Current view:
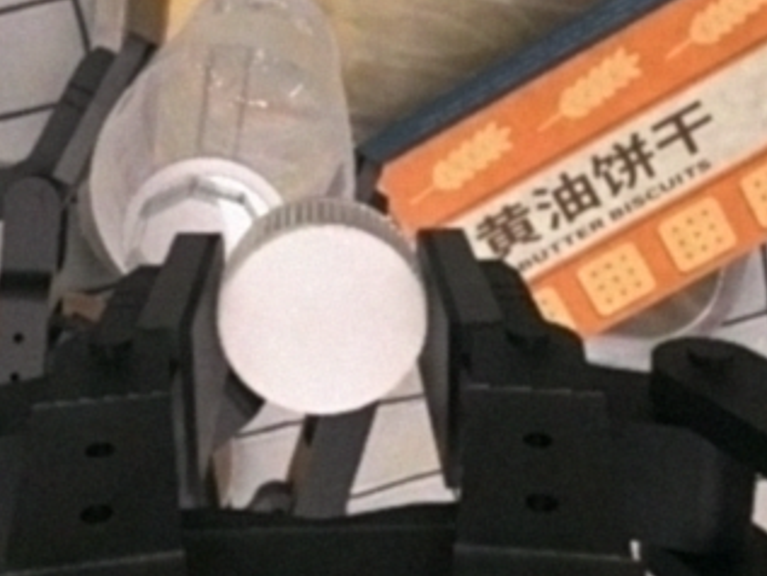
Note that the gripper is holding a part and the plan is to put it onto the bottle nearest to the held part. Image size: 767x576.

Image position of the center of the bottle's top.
(196, 260)
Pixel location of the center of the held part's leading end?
(322, 288)
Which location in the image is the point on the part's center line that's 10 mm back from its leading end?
(322, 315)
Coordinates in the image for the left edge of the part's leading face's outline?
(223, 275)
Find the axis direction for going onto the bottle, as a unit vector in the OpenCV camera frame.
[-0.04, -0.26, 0.97]
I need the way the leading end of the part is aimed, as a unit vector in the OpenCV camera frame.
[-0.03, -0.26, 0.96]
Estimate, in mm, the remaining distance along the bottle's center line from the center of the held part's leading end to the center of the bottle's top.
21.3 mm
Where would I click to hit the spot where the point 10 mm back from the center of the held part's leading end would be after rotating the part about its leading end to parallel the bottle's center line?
(323, 315)
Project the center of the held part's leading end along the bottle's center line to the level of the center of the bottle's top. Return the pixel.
(320, 239)
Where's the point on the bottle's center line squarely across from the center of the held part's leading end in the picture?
(181, 312)
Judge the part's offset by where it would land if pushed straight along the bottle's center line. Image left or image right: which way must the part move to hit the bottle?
Image left
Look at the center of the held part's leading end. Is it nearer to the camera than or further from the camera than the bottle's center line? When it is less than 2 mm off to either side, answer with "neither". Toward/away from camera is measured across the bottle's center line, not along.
nearer
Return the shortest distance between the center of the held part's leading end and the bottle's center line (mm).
21.3 mm
